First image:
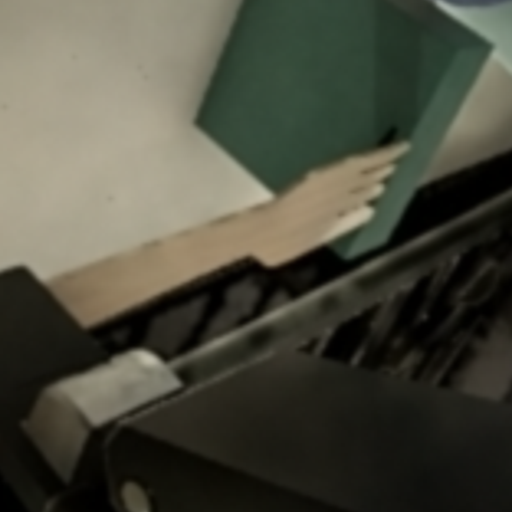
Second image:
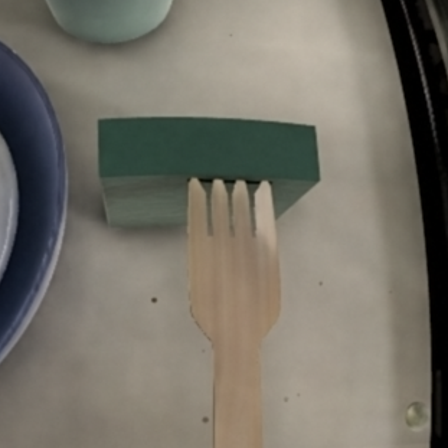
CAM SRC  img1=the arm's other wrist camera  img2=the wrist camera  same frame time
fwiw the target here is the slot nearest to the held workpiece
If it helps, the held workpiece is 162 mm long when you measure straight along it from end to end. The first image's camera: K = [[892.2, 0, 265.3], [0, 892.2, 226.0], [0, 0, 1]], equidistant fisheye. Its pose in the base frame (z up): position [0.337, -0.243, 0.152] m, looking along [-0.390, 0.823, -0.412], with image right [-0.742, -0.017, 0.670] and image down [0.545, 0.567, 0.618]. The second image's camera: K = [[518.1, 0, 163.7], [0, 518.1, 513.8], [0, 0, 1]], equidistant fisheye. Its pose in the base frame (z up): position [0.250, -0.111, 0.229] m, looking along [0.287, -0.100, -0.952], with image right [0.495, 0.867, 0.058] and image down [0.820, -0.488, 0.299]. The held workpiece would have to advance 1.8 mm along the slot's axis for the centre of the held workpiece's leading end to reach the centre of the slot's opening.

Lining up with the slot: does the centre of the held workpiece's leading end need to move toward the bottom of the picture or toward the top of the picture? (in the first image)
up
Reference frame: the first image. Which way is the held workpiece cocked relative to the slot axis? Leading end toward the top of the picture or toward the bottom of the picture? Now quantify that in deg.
2° up
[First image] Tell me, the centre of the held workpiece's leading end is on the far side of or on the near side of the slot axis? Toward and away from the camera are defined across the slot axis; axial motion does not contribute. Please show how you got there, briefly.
The first image: leading end at [387, 178], slot at [371, 167]
The second image: leading end at [229, 180], slot at [229, 181]
Let g be the gap along the axis, d the offset away from the first image's camera, and s the offset downward in the first image
s ≈ 4.2 mm
In the first image it looks -3.2 mm out along the axis: 0.58 g + 0.81 d - 0.01 s = -3.2
In the second image it looks -0.5 mm out along the axis: 0.95 g + 0.25 d - 0.21 s = -0.5
Solving: g = 1.8 mm, d = -5.2 mm
So: near side
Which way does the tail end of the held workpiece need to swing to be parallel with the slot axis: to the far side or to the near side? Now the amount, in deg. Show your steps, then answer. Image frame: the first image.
Leading end at [387, 178]
50 mm back along its center line: [273, 224]
If it were straight, that would be at [265, 219]
The difference has a component of 5.9 px to the near side
At about 3.29 px/mm, that's 5.9 / 3.29 = 1.8 mm
Its tail end leans asin(1.8 / 50) = 2° that way, so its leading end points to the far side
So: 2° to the far side
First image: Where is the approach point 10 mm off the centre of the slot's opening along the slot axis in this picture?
[350, 173]
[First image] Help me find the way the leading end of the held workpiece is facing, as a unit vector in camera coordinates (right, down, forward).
[0.61, -0.24, 0.75]
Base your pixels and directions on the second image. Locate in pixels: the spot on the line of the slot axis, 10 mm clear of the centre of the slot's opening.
[231, 209]
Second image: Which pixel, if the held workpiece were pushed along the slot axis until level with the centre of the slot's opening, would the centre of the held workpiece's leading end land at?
[229, 175]
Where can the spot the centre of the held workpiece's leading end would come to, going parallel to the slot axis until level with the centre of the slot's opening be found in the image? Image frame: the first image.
[391, 177]
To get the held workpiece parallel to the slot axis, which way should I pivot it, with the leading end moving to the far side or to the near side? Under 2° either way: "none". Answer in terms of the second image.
near side
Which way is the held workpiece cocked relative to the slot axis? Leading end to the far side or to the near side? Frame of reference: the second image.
far side
